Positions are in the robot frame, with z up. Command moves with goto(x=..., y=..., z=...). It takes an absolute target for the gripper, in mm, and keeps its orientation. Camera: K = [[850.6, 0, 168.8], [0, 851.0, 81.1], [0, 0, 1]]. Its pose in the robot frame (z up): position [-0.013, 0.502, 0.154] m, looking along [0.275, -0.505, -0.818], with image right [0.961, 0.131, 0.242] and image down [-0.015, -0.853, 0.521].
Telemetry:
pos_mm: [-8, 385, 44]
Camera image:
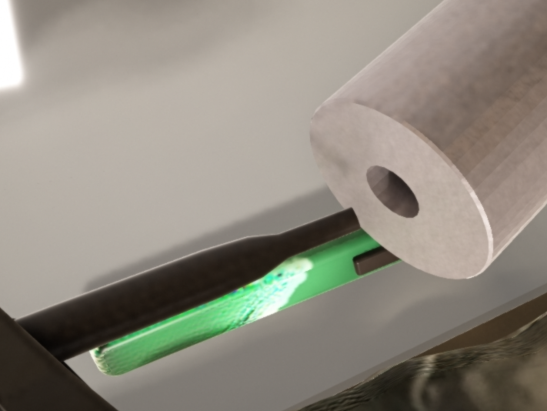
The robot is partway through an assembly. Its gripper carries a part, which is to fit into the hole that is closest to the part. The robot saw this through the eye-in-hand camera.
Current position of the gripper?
[-8, 385, 44]
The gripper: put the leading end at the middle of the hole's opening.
goto(x=-4, y=391, z=45)
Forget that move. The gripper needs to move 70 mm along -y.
goto(x=-8, y=315, z=44)
